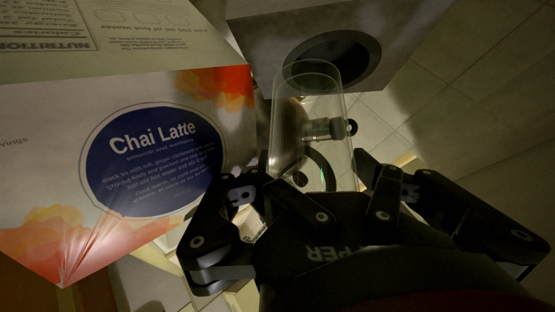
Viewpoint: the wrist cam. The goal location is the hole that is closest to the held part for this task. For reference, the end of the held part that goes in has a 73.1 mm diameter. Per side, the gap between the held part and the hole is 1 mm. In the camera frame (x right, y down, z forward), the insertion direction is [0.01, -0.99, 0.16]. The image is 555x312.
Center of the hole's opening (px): (328, 70)
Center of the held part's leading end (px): (305, 80)
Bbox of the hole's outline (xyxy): [291, 40, 369, 89]
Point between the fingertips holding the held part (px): (308, 153)
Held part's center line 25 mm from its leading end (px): (306, 102)
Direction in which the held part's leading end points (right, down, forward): [-0.02, -0.98, 0.17]
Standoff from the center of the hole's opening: 6.4 mm
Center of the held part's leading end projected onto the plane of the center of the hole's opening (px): (305, 74)
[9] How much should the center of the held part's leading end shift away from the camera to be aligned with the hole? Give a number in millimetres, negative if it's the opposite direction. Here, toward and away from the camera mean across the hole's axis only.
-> -2.4
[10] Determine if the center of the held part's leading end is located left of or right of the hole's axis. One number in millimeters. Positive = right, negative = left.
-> -23.1
